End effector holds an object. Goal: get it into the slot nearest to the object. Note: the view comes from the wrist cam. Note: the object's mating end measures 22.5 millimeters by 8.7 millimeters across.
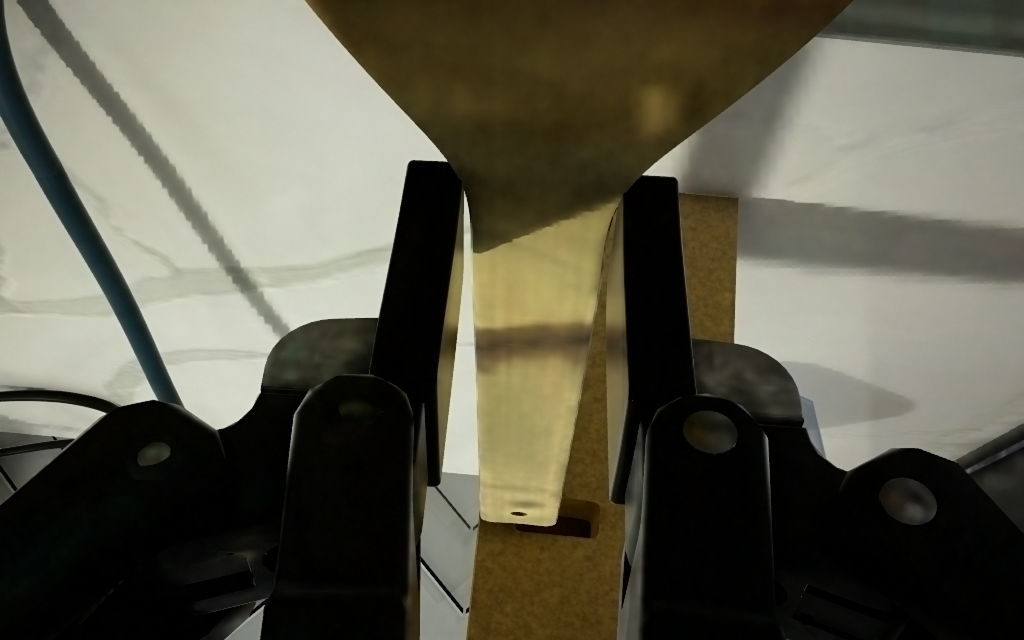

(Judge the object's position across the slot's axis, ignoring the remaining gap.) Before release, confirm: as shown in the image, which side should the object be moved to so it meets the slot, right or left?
Right
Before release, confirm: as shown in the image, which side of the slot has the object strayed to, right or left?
Left
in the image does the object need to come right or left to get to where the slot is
right
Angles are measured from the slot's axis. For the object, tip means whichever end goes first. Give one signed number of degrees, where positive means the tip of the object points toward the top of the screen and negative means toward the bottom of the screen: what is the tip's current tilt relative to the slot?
-4
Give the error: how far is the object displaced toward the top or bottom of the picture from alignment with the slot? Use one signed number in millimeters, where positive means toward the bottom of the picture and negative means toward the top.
-0.9 mm
